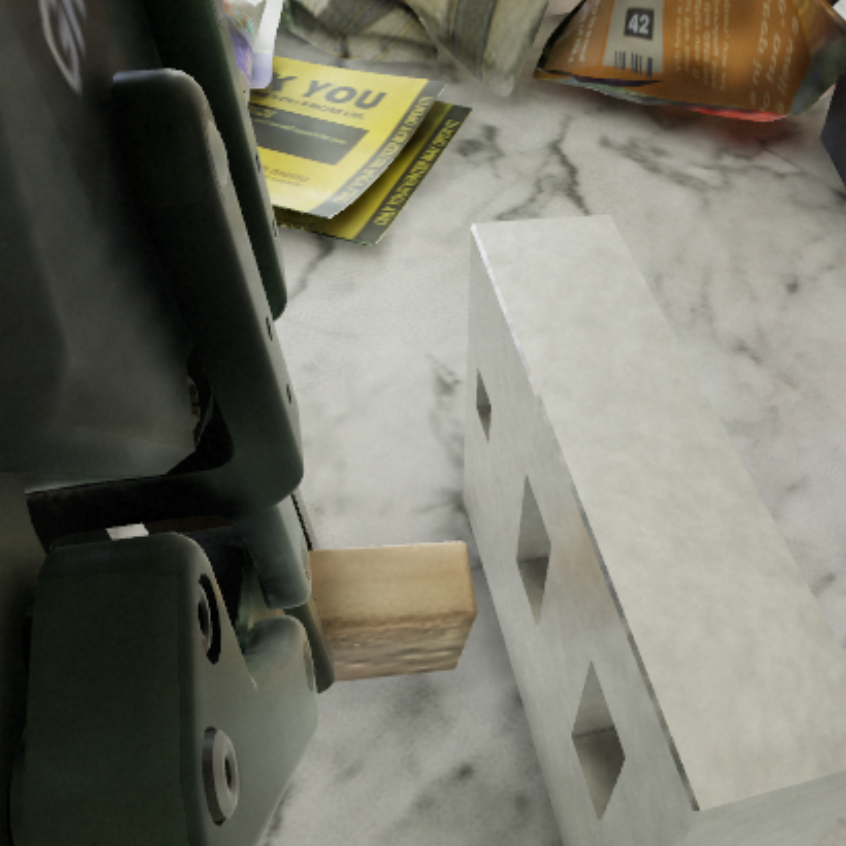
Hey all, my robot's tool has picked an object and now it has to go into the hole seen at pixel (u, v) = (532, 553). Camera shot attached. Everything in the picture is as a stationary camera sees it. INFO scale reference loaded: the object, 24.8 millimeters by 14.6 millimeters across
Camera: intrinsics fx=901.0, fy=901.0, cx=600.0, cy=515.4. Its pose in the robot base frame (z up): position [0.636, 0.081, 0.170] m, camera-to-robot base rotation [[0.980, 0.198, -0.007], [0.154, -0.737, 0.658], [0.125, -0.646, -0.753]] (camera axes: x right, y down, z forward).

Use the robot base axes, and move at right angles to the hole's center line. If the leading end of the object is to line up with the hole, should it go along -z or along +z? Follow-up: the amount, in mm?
+z, 15 mm
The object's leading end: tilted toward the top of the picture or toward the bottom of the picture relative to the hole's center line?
Down
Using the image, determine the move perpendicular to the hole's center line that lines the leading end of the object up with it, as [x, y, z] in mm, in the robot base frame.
[1.0, -1.9, 15.4]
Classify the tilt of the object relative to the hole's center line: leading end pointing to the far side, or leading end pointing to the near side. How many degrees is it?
Far side, 4 deg
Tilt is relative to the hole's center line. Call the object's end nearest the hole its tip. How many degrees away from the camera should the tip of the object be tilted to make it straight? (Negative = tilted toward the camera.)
-4°
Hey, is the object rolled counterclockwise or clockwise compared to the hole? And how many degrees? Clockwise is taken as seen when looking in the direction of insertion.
Clockwise, 8 deg
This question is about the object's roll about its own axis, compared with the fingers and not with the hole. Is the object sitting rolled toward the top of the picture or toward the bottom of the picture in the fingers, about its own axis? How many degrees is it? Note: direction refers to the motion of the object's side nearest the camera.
Down, 4 deg
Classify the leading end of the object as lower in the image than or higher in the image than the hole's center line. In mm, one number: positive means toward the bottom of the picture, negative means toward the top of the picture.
+7
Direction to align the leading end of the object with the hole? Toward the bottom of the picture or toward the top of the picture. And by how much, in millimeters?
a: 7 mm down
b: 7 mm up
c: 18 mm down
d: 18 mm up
b
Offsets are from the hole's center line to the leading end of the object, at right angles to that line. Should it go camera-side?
Yes.
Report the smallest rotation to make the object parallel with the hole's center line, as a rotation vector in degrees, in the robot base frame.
[3, -6, 3]
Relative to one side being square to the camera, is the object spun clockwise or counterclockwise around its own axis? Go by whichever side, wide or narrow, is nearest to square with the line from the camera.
Counterclockwise
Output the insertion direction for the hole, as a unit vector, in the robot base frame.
[0.89, 0.46, 0.00]
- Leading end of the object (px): (462, 607)
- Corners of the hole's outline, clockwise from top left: (525, 471), (551, 544), (537, 630), (515, 561)
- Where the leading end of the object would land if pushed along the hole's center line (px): (523, 595)
